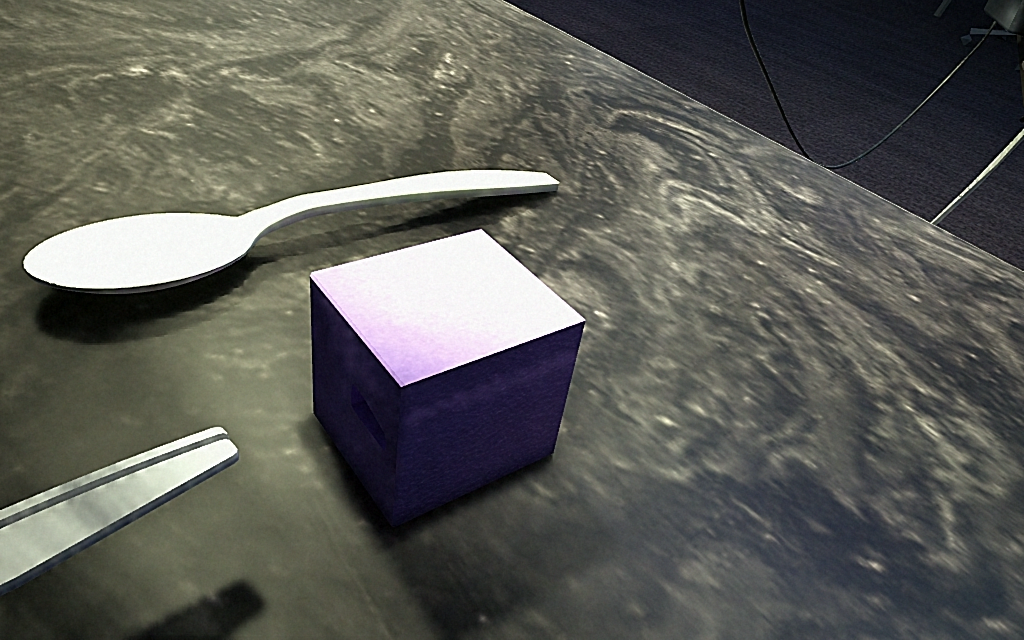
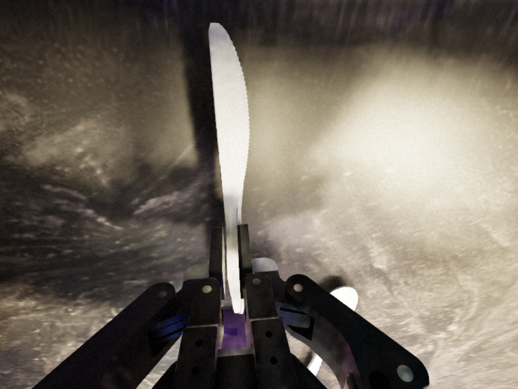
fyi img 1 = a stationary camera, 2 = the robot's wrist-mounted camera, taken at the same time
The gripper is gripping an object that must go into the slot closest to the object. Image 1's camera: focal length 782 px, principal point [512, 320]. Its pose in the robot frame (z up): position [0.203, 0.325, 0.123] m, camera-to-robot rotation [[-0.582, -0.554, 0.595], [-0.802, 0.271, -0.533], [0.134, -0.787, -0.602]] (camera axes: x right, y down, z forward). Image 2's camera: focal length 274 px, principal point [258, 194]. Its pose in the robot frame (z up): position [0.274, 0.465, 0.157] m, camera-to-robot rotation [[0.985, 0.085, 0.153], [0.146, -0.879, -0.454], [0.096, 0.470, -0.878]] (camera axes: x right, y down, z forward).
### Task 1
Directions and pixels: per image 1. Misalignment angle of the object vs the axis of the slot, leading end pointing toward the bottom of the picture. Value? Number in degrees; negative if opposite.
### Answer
-5.7
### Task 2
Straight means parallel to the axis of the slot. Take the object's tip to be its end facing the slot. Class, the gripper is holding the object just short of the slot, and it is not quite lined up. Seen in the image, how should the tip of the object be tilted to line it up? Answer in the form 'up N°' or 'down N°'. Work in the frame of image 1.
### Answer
down 5.7°
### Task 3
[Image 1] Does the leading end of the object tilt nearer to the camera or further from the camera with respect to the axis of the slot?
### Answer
Further
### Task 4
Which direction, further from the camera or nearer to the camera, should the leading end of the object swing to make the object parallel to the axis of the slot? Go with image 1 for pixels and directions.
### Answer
Nearer
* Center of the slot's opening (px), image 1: [368, 416]
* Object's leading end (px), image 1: [230, 442]
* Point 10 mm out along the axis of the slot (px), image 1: [316, 435]
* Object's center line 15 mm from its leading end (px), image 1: [140, 484]
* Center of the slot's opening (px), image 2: [229, 331]
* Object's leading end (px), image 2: [238, 312]
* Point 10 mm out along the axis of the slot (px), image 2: [231, 322]
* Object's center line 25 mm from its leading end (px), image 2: [237, 287]
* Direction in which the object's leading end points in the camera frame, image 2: [-0.01, 0.88, 0.48]
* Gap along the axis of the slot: 24 mm
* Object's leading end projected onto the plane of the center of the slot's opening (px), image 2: [235, 333]
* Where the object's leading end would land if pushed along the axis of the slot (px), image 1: [357, 396]
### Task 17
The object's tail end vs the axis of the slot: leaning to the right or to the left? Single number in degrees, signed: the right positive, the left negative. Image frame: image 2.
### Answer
-8.0
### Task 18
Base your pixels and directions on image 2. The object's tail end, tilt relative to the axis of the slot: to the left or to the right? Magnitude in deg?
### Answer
8.0° left
